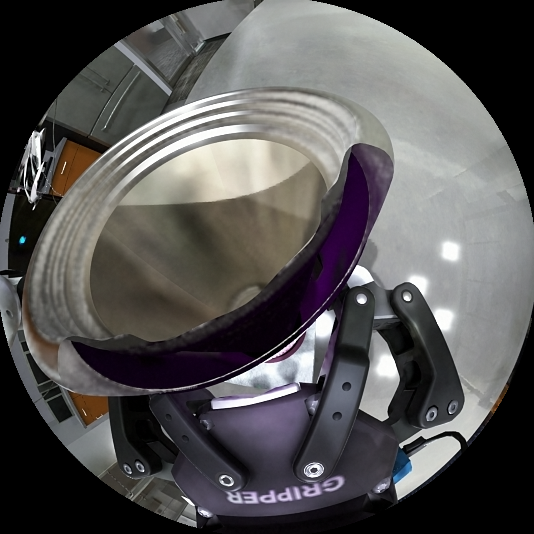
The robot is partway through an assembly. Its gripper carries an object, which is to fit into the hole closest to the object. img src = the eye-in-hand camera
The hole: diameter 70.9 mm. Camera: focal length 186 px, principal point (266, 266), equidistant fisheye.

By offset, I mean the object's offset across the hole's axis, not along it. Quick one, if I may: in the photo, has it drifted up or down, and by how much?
Down, 2 mm

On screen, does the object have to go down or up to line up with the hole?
Up

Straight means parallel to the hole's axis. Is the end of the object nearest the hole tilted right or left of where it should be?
left

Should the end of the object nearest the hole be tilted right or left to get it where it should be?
right

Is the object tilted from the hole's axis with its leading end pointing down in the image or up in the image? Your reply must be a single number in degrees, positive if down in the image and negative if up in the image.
1

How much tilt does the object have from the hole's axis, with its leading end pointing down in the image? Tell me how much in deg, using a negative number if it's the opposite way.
1
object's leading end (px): (263, 322)
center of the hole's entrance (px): (268, 325)
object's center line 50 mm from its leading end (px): (252, 306)
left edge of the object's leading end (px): (228, 322)
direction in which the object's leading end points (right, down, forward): [0.13, 0.48, 0.87]
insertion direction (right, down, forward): [0.24, 0.45, 0.86]
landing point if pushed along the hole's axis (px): (271, 327)
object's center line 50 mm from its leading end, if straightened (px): (244, 307)
